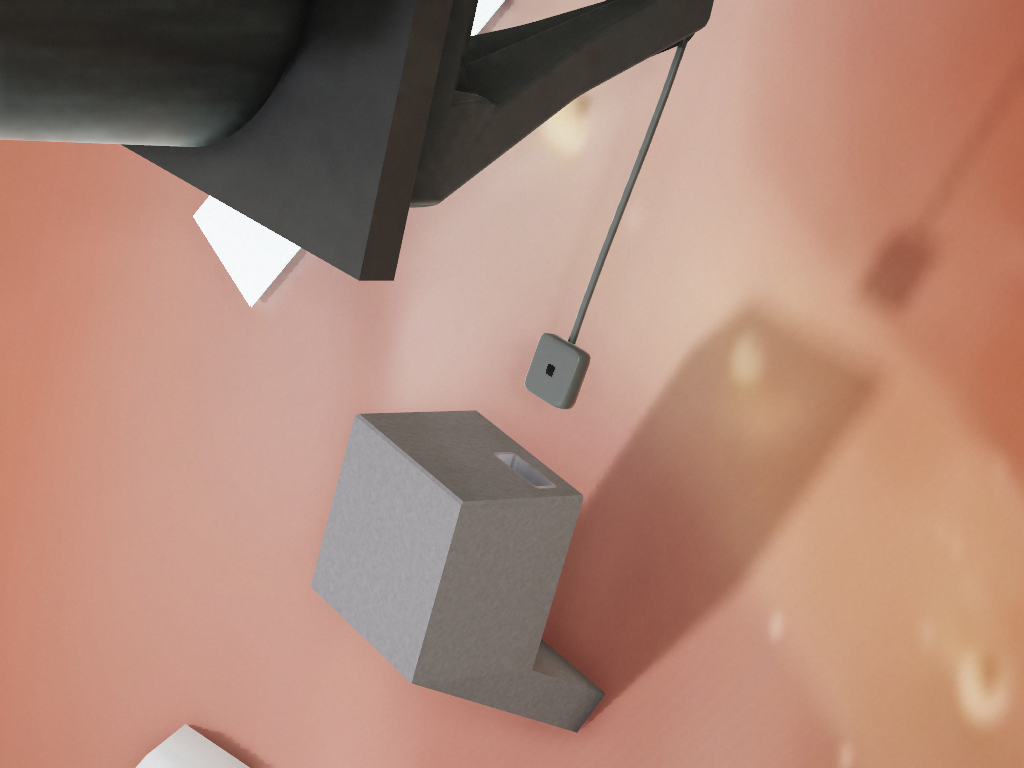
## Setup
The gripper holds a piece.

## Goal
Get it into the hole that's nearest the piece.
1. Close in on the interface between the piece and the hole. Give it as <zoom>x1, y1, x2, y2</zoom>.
<zoom>280, 180, 730, 630</zoom>
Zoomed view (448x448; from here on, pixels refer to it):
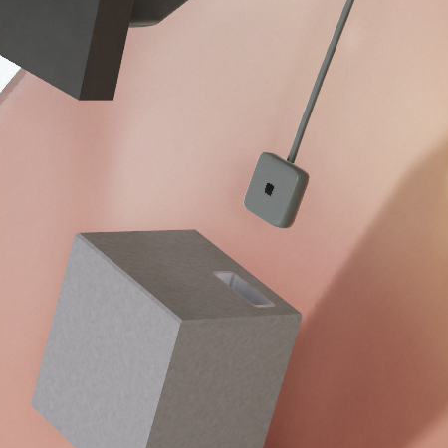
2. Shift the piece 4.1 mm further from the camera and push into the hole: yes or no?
No. Swing the piece's rear end 4° to the left and 7° nearer to the camera, pivoting on its leading end. Twist it 3° clockwise, as seen from its rear end. Then make that move, and slide it straight in.
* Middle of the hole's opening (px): (243, 288)
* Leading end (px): (265, 219)
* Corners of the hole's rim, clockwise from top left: (214, 273), (234, 272), (273, 304), (253, 305)
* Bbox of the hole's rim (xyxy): [214, 272, 273, 305]
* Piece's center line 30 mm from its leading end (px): (325, 59)
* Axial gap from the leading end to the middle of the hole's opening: 15.2 mm
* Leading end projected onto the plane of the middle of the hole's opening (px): (242, 297)
